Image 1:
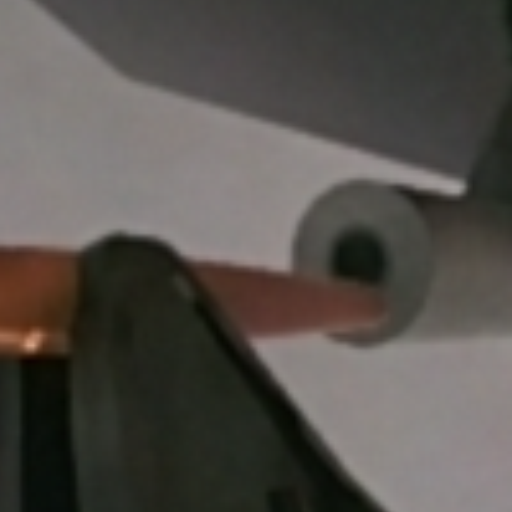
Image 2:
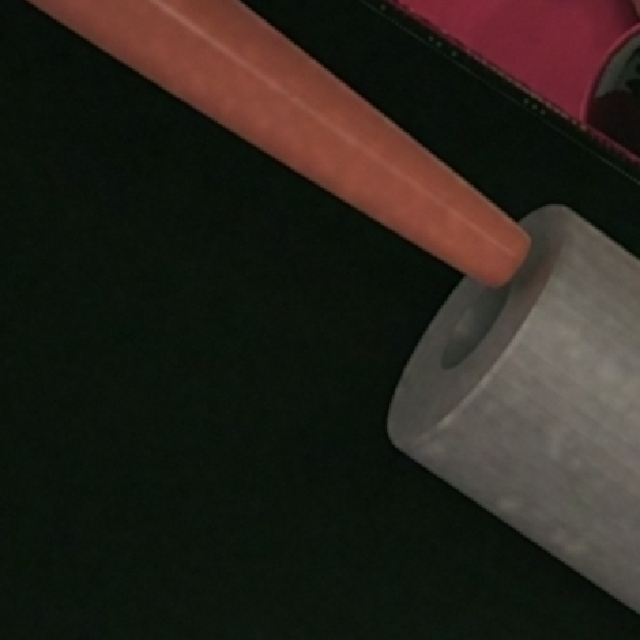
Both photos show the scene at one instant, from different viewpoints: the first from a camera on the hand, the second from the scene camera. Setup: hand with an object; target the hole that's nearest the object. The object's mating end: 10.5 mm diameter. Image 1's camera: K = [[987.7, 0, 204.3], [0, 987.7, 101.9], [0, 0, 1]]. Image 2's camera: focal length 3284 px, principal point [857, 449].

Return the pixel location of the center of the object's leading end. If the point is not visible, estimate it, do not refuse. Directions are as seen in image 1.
[375, 306]
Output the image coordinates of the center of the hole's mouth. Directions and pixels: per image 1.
[357, 262]
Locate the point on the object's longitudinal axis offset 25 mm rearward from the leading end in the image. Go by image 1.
[290, 304]
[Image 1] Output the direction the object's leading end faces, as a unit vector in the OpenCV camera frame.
[0.64, 0.17, 0.75]
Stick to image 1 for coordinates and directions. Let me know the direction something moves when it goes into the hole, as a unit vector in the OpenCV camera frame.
[0.64, 0.15, 0.76]
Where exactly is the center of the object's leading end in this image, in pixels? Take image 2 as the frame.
[519, 268]
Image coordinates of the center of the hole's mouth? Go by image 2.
[476, 322]
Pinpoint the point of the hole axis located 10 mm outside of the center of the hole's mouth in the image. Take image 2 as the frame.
[396, 265]
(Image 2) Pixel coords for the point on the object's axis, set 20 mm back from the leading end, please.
[354, 151]
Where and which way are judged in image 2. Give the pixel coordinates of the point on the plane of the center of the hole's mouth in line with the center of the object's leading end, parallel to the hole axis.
[527, 273]
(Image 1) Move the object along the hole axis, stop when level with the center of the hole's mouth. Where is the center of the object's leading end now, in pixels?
[378, 306]
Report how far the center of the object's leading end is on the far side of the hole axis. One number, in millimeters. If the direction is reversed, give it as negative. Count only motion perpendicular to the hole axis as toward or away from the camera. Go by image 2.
-5
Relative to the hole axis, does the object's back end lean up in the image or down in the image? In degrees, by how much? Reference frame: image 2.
1° down
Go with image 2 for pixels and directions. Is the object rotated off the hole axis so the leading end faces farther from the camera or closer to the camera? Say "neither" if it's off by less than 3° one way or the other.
neither
